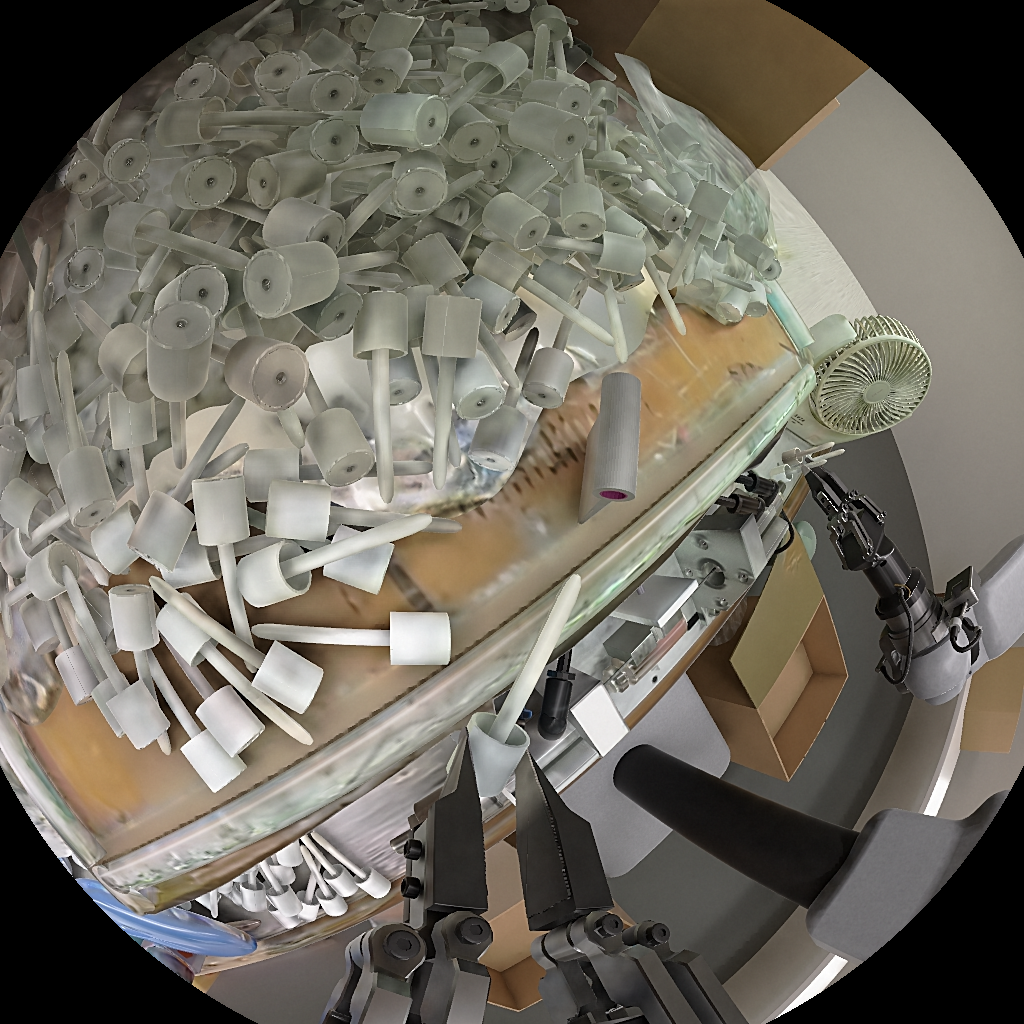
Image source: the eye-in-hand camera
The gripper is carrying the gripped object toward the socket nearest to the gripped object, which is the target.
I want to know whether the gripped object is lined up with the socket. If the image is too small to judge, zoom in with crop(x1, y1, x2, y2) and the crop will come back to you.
crop(410, 460, 710, 760)
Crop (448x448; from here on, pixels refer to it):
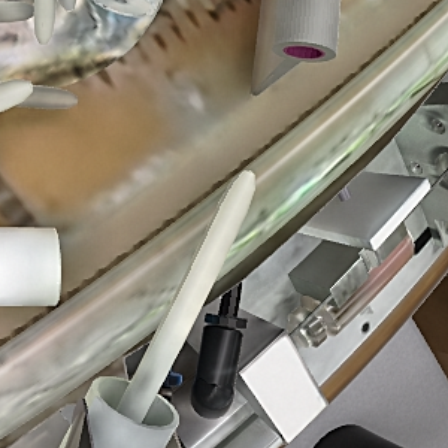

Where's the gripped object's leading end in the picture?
(250, 170)

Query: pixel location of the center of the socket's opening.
(303, 52)

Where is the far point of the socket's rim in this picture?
(302, 57)

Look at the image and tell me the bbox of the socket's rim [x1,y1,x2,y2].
[286, 46, 321, 58]

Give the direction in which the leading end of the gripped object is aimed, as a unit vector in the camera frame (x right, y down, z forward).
[0.42, -0.91, 0.08]

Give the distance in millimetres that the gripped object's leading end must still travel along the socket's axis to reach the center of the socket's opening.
27.9 mm

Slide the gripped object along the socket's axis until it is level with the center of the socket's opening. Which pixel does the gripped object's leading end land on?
(267, 32)

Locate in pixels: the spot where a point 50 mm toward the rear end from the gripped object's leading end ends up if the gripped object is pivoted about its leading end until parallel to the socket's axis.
(207, 419)

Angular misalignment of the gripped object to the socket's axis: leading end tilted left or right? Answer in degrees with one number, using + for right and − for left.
17

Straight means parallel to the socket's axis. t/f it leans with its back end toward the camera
false

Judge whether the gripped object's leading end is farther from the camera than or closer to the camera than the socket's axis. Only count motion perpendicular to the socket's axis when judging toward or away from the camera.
closer
